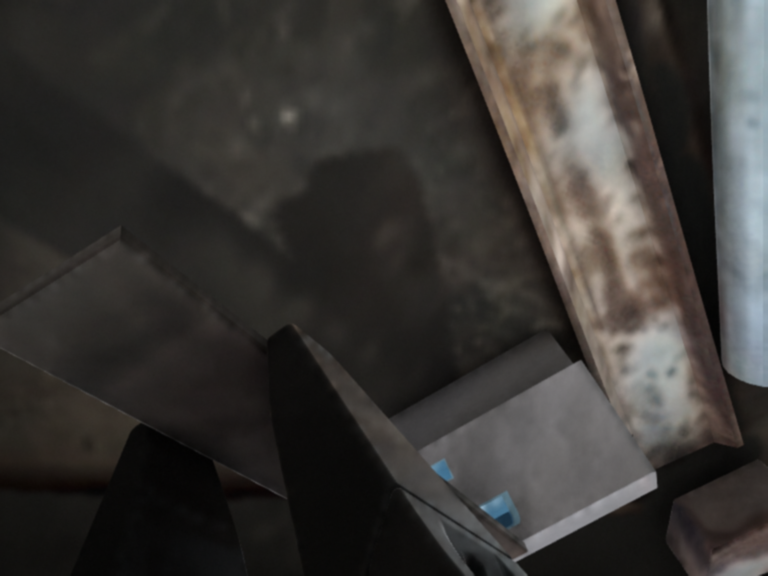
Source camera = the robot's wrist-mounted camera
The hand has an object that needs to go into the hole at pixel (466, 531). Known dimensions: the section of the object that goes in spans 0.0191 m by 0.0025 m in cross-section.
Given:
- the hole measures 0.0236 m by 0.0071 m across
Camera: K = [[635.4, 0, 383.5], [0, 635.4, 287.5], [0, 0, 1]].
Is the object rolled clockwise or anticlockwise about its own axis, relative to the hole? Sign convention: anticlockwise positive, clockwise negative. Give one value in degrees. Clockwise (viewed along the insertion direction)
-0.1
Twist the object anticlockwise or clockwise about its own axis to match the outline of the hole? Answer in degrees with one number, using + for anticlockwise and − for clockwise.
0.1
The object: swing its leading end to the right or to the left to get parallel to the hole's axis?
left
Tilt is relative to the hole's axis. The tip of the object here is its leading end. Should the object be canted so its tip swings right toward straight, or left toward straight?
Left
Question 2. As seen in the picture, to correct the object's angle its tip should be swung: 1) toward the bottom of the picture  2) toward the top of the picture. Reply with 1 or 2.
2
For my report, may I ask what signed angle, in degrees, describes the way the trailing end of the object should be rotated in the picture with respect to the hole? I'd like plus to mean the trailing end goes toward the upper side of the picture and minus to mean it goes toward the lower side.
-11.0°
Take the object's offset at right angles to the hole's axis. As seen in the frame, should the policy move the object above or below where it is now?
Above
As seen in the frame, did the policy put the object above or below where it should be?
Below
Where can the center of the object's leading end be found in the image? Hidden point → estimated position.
(491, 567)
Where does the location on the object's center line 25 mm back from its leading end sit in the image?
(442, 534)
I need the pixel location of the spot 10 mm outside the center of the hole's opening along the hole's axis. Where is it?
(455, 526)
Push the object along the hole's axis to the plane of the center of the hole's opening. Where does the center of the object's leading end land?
(498, 569)
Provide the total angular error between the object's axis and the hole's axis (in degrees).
14.3 degrees
